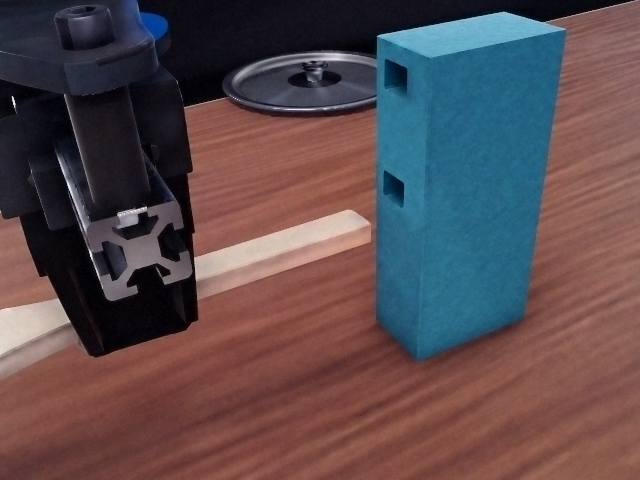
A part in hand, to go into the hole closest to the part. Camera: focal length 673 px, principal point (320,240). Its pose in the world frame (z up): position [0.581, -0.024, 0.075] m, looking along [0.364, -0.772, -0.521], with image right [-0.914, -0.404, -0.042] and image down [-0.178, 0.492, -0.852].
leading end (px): (363,224)
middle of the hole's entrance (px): (393,189)
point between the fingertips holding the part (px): (128,312)
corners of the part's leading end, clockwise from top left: (355,206), (372,223), (371,243), (354,226)
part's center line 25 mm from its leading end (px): (264,256)
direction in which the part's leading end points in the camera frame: [0.88, -0.28, 0.37]
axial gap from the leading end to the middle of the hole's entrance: 9.9 mm
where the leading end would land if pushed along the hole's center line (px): (399,213)
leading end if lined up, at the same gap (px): (357,199)
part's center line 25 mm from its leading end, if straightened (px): (264,255)
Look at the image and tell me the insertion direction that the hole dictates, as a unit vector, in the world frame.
[-0.62, -0.78, 0.00]
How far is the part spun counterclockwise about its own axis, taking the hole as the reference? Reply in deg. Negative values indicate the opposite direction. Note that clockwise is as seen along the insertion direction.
-6
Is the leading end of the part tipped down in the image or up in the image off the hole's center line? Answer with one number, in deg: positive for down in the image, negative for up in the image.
-1
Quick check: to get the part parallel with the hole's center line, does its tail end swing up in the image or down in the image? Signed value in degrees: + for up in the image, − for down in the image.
1
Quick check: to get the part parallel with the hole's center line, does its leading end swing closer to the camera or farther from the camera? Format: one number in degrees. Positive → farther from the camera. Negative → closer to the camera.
0
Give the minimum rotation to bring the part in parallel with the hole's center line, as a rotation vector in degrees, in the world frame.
[1, 0, 0]
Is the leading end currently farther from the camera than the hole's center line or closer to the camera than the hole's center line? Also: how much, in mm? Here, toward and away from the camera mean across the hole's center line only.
0.7 mm farther
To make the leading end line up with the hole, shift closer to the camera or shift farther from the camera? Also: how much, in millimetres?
0.7 mm closer
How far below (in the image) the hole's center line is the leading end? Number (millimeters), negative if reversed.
6.0
